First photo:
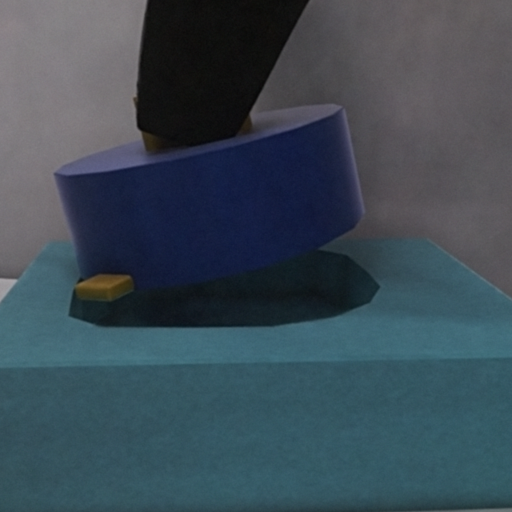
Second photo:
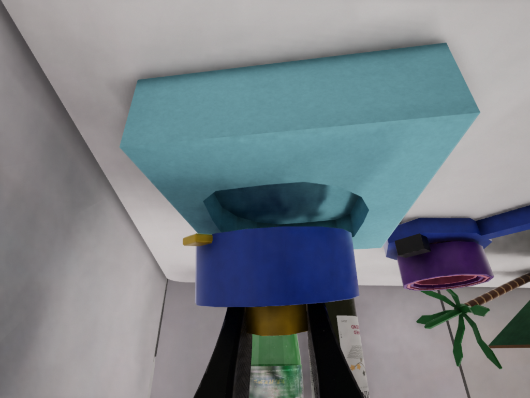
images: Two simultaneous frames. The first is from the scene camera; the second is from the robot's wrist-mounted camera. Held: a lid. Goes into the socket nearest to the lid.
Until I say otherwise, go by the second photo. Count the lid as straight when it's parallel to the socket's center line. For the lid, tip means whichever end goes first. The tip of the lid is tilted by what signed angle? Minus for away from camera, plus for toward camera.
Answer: +12.8°

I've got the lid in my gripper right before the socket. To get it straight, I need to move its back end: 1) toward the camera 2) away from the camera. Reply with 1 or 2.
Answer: 1

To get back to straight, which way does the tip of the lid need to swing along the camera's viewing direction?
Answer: Away from the camera

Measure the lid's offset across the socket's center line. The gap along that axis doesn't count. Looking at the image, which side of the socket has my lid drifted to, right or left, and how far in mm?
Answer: Left, 8.3 mm

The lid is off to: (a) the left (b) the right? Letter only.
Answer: a

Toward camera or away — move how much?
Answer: 1.2 mm toward the camera.
